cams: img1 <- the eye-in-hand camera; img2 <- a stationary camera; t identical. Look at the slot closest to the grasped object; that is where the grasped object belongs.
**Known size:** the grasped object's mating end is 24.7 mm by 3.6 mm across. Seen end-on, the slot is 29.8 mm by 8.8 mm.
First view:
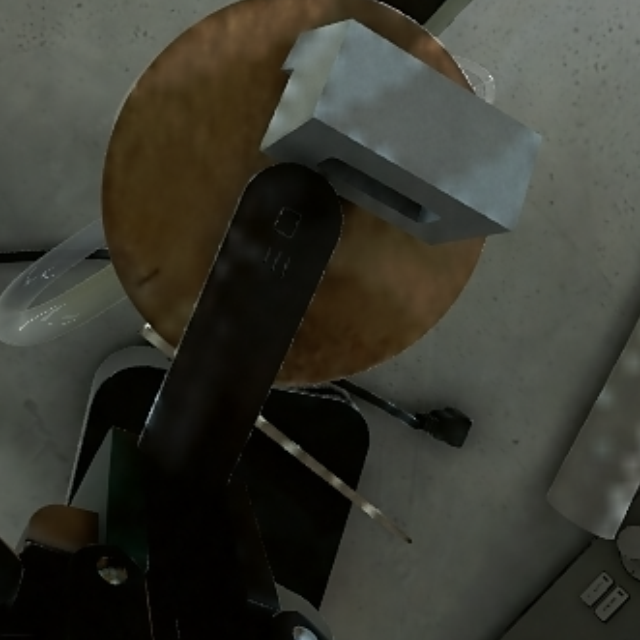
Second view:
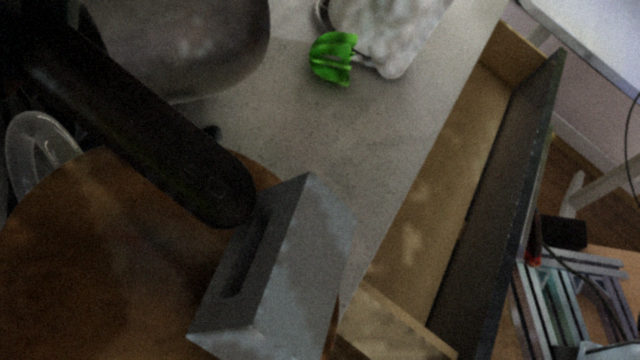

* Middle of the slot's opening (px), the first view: (379, 191)
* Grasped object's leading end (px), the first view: (311, 170)
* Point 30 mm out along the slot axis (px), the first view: (334, 315)
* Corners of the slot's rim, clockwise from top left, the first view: (314, 164), (333, 155), (445, 218), (420, 224)
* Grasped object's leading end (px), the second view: (251, 213)
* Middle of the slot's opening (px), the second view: (247, 251)
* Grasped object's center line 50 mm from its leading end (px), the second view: (112, 101)
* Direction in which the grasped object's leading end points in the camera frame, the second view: [0.67, 0.62, 0.42]
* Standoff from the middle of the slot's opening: 1 mm
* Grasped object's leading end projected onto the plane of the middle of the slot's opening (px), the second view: (253, 215)
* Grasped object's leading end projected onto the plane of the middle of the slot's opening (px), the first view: (313, 166)
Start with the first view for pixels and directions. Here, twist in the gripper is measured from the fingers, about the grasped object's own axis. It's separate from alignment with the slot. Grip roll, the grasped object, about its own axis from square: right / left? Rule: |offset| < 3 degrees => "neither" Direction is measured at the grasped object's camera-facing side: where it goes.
neither
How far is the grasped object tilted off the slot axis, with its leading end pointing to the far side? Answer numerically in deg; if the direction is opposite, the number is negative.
-3
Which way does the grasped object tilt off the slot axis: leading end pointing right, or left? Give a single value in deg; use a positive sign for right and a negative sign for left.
2
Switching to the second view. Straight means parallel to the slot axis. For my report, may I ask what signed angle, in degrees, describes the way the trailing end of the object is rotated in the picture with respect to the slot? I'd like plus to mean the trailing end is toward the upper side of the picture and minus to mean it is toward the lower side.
-2°
